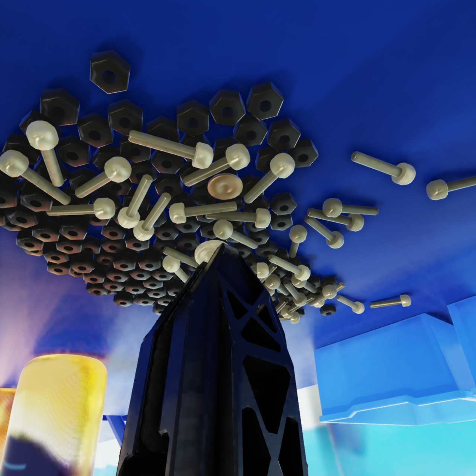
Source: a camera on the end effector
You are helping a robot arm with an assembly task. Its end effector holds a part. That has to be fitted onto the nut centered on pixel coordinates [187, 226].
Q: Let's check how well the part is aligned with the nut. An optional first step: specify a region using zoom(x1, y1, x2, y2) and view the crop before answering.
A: zoom(160, 170, 280, 290)
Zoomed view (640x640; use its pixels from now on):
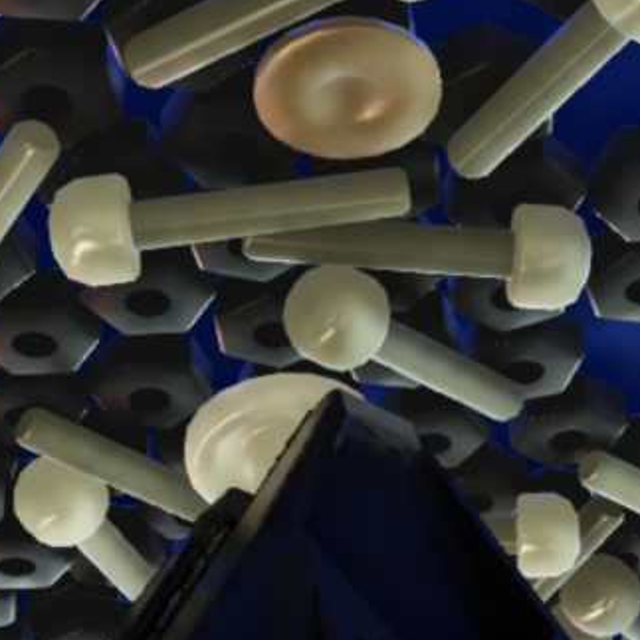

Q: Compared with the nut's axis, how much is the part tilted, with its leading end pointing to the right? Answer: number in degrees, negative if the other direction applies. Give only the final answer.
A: -4

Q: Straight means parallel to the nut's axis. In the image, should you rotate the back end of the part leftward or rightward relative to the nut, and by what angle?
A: Leftward, 4°

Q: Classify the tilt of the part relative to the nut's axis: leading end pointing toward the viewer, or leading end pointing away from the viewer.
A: Away

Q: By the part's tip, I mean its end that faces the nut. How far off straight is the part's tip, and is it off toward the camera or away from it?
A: 8°, away from the camera

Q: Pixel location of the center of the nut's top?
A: [148, 302]

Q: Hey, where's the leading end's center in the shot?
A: [282, 438]

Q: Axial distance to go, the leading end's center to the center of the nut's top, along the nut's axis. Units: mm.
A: 10 mm

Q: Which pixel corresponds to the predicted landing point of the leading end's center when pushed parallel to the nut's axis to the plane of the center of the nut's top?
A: [279, 300]

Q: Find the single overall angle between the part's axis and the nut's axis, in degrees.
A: 9

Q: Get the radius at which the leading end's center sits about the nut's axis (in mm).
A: 8
